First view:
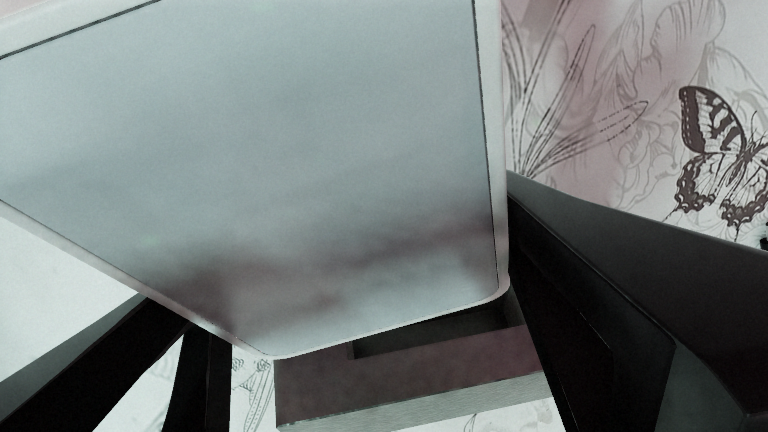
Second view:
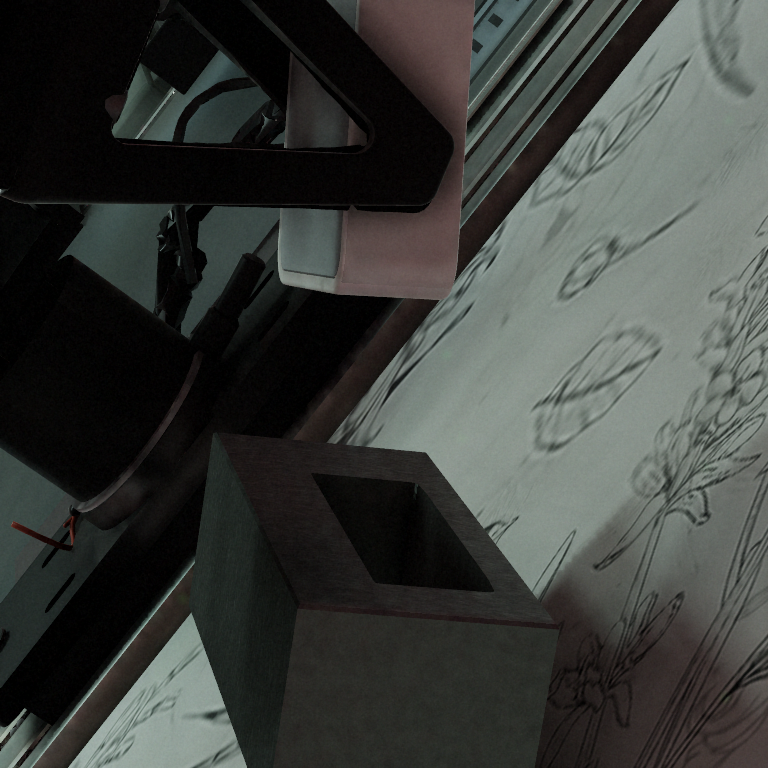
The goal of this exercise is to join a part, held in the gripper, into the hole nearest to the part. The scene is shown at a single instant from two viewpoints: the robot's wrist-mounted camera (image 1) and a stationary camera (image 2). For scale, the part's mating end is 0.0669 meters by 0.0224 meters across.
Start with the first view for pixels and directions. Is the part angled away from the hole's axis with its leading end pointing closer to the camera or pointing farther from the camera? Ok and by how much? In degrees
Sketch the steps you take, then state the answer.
Leading end at (378, 294)
50 mm back along its center line: (311, 195)
If it were straight, that would be at (358, 172)
The difference has a component of 18.0 px closer to the camera
At about 4.12 px/mm, that's 18.0 / 4.12 = 4.4 mm
Its back end leans asin(4.4 / 50) = 5° that way, so its leading end points farther from the camera
=> farther, 5 degrees
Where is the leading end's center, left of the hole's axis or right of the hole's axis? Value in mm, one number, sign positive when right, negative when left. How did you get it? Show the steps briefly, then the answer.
Leading end at (378, 294), hole at (435, 310)
Gap along the axis ≈ 41.4 mm
Pushed straight in, it lands at (387, 348)
Its miss has a component of 50.0 px left
Scale that way ≈ 2.84 px/mm
Offset = 50.0 / 2.84 = 17.6 mm
=> -17.6
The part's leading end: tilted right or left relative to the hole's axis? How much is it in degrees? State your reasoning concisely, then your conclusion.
Leading end at (378, 294)
50 mm back along its center line: (311, 195)
If it were straight, that would be at (358, 172)
The difference has a component of 46.2 px left
At about 5.34 px/mm, that's 46.2 / 5.34 = 8.7 mm
Its back end leans asin(8.7 / 50) = 10° that way, so its leading end points right
=> right, 10 degrees
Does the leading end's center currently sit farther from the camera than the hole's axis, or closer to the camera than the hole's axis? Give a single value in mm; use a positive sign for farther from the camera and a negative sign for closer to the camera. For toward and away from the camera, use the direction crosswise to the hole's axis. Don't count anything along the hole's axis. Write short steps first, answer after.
The first view: leading end at (378, 294), hole at (435, 310)
The second view: leading end at (360, 292), hole at (398, 529)
Let g be the gap along the axis, d the offset away from the first view's camera, and s the offset to the right in the first view
s ≈ -17.6 mm
In the first view it looks 3.3 mm out along the axis: 0.42 g + 0.9 d + 0.11 s = 3.3
In the second view it looks 44.4 mm out along the axis: 0.96 g + 0.02 d - 0.28 s = 44.4
Solving: g = 41.4 mm, d = -13.5 mm
=> -13.5
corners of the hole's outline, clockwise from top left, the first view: (339, 300), (515, 266), (537, 321), (347, 360)
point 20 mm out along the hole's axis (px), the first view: (437, 284)
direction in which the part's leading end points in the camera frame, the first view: [0.24, 0.50, 0.83]
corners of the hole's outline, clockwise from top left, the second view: (310, 472), (418, 482), (498, 593), (374, 583)
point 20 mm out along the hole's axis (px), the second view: (414, 429)
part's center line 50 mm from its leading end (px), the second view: (375, 34)
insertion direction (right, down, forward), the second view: [-0.15, 0.96, 0.23]
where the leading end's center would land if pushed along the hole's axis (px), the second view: (328, 493)
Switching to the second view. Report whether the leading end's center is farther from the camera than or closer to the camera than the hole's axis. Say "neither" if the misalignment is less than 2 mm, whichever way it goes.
farther
